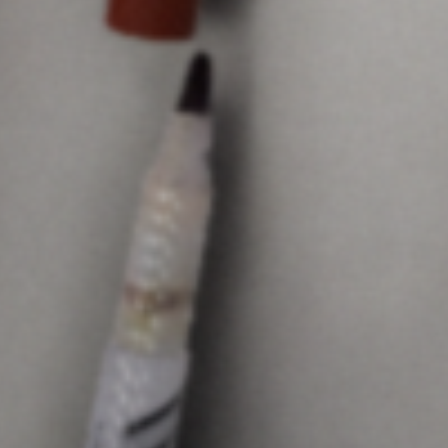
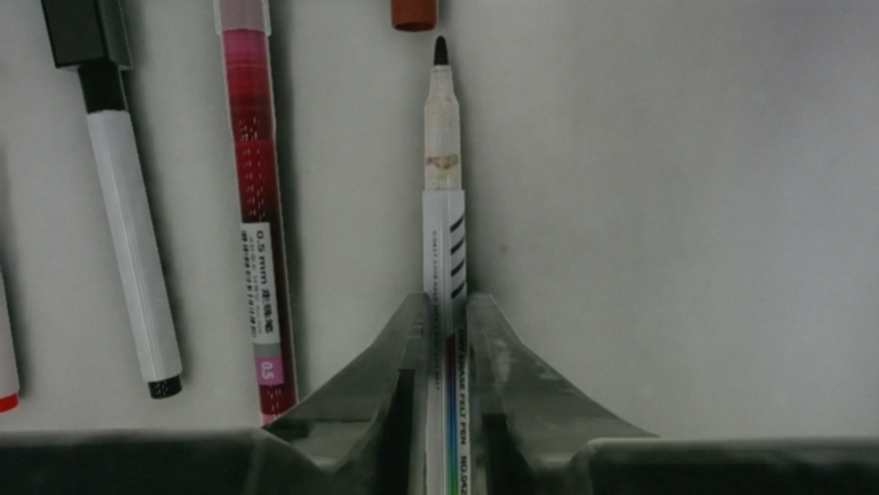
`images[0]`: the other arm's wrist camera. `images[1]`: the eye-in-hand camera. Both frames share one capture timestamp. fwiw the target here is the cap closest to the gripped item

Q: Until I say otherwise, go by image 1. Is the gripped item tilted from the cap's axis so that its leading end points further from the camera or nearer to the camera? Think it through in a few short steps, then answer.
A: Leading end at [203, 52]
30 mm back along its center line: [157, 295]
If it were straight, that would be at [167, 293]
The difference has a component of 4.7 px nearer to the camera
At about 2.44 px/mm, that's 4.7 / 2.44 = 1.9 mm
Its tail end leans asin(1.9 / 30) = 4° that way, so its leading end points further from the camera
Final answer: Further

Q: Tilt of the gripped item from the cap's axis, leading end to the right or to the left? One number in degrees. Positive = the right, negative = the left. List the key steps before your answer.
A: Leading end at [203, 52]
30 mm back along its center line: [157, 295]
If it were straight, that would be at [167, 293]
The difference has a component of 9.3 px to the left
At about 8.33 px/mm, that's 9.3 / 8.33 = 1.1 mm
Its tail end leans asin(1.1 / 30) = 2° that way, so its leading end points to the right
Final answer: 2

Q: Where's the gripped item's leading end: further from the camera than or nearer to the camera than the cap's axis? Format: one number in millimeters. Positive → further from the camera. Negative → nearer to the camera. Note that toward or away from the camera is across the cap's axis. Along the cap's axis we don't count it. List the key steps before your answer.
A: Image 1: leading end at [203, 52], cap at [150, 30]
Image 2: leading end at [440, 36], cap at [414, 27]
Let g be the gap along the axis, d the offset away from image 1's camera, and s the offset to the right in image 1
s ≈ 6.6 mm
In image 1 it looks 1.6 mm out along the axis: 0.98 g - 0.22 d = 1.6
In image 2 it looks 6.1 mm across the axis (right is positive): -0.42 d + 0.91 s = 6.1
Solving: g = 1.6 mm, d = -0.2 mm
Final answer: -0.2

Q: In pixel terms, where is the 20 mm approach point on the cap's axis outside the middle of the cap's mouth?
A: [126, 192]

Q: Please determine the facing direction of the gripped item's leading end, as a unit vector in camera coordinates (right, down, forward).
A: [0.18, -0.96, -0.21]

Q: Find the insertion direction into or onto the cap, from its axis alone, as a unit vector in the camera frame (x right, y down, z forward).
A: [0.14, -0.95, -0.27]

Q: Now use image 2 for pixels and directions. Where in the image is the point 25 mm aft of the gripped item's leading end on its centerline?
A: [442, 142]

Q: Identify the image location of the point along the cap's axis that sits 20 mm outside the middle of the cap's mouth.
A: [416, 115]

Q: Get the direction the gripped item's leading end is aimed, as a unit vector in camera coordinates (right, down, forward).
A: [-0.02, -1.00, -0.07]

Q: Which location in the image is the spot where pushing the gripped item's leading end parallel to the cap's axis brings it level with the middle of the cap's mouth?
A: [440, 29]

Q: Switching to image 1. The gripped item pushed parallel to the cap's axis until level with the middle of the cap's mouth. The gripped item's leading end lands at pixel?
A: [205, 39]
